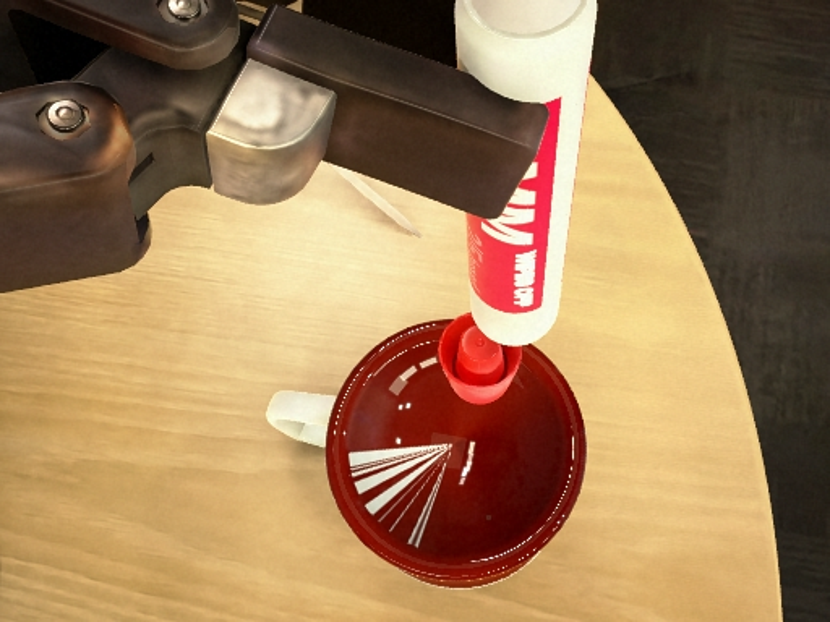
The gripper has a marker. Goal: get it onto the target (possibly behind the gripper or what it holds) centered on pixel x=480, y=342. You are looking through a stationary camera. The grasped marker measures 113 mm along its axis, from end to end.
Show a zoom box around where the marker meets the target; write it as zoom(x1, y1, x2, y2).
zoom(410, 230, 580, 400)
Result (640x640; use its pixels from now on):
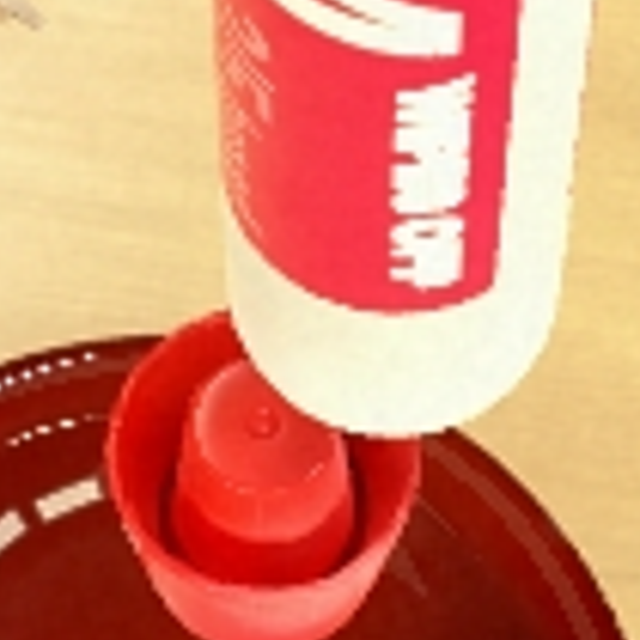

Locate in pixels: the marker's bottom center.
(391,289)

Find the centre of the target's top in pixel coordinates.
(262,422)

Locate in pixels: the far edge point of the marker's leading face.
(404,143)

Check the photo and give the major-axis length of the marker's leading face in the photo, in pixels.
327

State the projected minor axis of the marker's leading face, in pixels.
296

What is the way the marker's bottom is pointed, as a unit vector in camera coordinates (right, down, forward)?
[0.09, 0.39, 0.92]

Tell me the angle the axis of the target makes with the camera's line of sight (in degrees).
17

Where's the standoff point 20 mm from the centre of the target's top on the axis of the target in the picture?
(267,311)

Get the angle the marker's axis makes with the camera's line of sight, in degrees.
23

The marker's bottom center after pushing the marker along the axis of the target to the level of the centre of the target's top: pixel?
(381,357)

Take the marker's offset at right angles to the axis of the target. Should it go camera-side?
Yes.

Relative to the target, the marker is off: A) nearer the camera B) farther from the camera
B

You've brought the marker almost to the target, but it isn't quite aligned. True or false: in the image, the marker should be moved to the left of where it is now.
True

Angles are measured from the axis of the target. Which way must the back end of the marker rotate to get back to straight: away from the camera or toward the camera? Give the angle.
Toward the camera, 4°

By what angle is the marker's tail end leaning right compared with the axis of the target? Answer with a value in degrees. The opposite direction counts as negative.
-2

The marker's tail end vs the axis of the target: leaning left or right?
left
